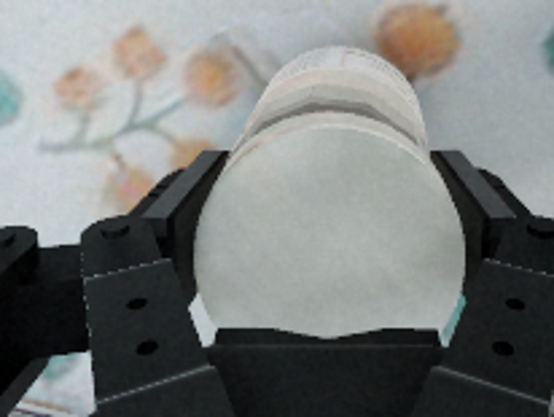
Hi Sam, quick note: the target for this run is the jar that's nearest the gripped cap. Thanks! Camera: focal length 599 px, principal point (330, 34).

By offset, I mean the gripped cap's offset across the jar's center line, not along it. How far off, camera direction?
5.9 mm too far from the camera.
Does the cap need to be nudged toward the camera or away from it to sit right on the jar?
Toward it
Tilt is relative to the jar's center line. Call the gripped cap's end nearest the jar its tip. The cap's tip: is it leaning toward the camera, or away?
away
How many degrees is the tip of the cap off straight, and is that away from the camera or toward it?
8°, away from the camera
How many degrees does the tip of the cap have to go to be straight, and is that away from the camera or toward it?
8°, toward the camera
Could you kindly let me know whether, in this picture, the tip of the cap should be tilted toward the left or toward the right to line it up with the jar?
The tip should be tilted toward the right.
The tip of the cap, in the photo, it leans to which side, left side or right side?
left
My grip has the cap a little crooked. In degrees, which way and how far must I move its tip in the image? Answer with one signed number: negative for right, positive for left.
-2°
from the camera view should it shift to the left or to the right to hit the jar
to the left
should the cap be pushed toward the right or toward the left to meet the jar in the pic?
toward the left
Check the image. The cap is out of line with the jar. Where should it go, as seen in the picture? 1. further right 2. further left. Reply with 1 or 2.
2
